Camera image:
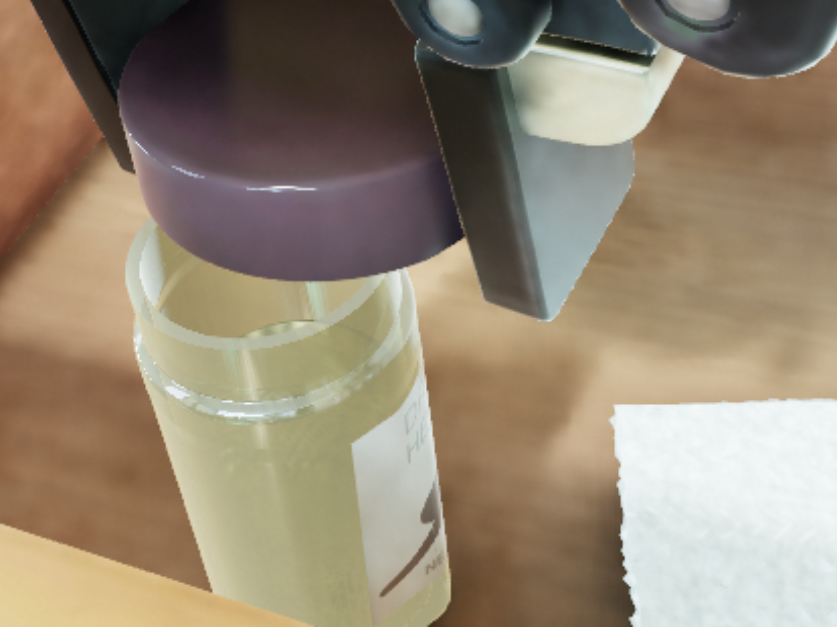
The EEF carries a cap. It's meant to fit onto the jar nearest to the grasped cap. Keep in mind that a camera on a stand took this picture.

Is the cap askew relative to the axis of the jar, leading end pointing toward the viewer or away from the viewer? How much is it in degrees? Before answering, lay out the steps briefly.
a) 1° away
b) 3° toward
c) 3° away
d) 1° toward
If it were straight, the cap would be seen about 52° from end-on
It's seen about 53° from end-on
Its back end leans 53 - 52 = 1° away from the viewer, so its leading end points toward the viewer
So: d
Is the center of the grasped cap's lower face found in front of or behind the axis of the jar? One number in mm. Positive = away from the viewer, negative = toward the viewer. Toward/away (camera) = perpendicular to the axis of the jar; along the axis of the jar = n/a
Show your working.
Leading end at [338, 144], jar at [258, 247]
Gap along the axis ≈ 35.2 mm
Pushed straight on, it lands at [372, 360]
Its miss has a component of 131.9 px toward the viewer
Scale that way ≈ 5.34 px/mm
Offset = 131.9 / 5.34 = 24.7 mm
So: -24.7
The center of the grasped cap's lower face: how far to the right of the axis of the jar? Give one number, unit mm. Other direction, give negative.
12.1
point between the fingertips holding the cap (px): [362, 186]
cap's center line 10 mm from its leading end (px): [326, 68]
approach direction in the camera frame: [0.16, 0.78, 0.61]
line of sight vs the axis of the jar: 48°
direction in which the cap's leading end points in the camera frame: [0.17, 0.79, 0.58]
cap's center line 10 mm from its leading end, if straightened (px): [326, 69]
